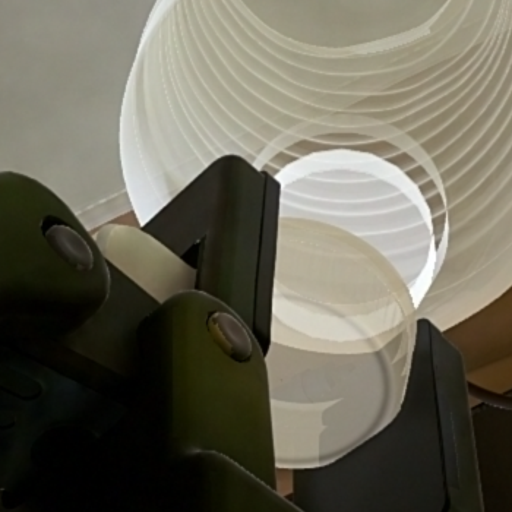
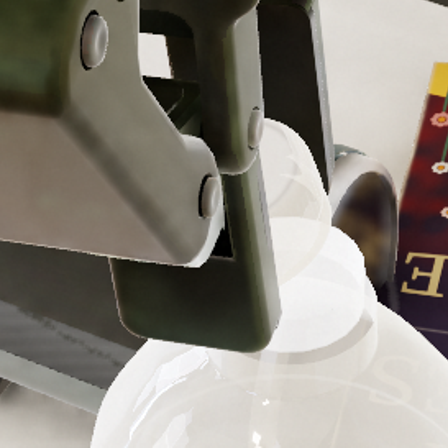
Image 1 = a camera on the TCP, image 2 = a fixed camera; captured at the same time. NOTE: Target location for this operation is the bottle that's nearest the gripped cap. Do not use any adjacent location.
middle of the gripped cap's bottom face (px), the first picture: (294, 317)
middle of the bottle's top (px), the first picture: (340, 256)
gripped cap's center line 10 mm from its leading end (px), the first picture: (283, 372)
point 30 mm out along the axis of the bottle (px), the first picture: (337, 377)
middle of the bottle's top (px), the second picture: (288, 266)
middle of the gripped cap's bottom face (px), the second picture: (236, 233)
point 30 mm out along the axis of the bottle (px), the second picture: (287, 102)
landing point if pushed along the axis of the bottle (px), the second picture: (237, 258)
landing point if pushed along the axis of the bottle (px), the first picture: (296, 299)
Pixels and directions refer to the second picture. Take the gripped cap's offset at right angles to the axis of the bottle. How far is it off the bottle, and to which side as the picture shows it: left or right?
7.3 mm to the left
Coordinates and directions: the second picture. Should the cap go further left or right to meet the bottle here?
right
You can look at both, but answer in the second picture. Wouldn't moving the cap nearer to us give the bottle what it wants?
Yes
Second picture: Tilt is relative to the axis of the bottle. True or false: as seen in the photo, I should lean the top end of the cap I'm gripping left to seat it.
False
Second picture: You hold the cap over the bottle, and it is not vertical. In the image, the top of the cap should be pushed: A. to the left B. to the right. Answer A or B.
B
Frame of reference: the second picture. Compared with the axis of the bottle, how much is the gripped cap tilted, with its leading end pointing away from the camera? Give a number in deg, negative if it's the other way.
1.0
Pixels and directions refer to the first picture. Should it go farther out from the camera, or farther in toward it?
Farther in toward the camera, 5.8 mm.
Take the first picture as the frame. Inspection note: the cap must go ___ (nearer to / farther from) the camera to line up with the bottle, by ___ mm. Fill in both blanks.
Nearer to, 5.8 mm
